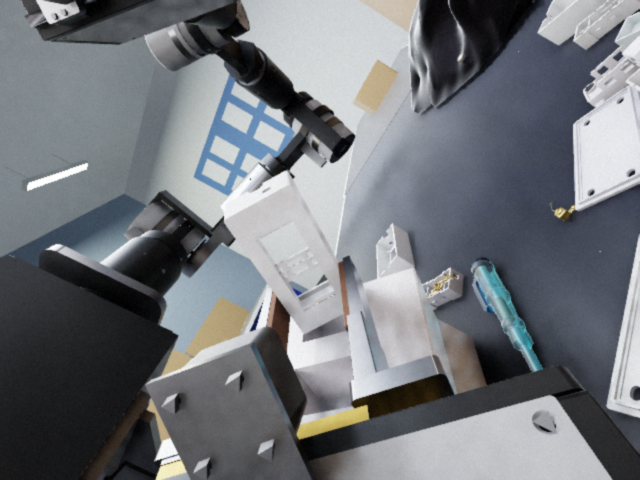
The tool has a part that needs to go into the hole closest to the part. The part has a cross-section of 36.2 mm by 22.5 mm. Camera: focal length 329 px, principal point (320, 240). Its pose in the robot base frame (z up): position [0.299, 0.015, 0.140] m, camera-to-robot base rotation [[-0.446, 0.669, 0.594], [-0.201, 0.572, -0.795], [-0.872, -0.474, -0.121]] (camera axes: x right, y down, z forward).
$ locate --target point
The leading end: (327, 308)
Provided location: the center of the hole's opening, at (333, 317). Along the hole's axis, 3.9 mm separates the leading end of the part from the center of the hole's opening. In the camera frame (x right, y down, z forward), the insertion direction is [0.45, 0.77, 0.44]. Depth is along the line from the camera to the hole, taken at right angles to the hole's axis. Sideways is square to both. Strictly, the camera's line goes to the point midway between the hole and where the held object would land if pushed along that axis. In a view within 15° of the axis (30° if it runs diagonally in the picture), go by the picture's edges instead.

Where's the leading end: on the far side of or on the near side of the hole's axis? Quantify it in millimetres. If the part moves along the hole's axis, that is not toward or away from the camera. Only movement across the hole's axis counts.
far side, 4.6 mm
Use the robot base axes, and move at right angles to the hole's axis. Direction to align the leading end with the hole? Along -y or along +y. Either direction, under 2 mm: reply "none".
+y
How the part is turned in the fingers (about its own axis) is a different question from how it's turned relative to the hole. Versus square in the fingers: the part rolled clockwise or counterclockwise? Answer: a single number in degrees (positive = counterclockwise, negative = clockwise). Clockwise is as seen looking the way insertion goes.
10.9
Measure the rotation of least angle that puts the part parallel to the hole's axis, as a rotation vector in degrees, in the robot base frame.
[0, 1, 0]
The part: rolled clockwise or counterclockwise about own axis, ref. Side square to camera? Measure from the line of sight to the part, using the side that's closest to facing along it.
clockwise
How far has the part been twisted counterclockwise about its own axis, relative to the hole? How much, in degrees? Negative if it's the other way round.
17.8
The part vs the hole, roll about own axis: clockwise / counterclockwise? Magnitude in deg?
counterclockwise, 17.8 degrees
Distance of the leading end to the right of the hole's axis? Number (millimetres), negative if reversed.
-0.2
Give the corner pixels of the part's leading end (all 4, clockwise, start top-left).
(297, 311), (350, 283), (361, 305), (302, 336)
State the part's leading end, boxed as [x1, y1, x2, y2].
[297, 283, 361, 336]
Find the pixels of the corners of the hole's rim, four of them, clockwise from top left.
(306, 310), (365, 292), (366, 325), (300, 343)
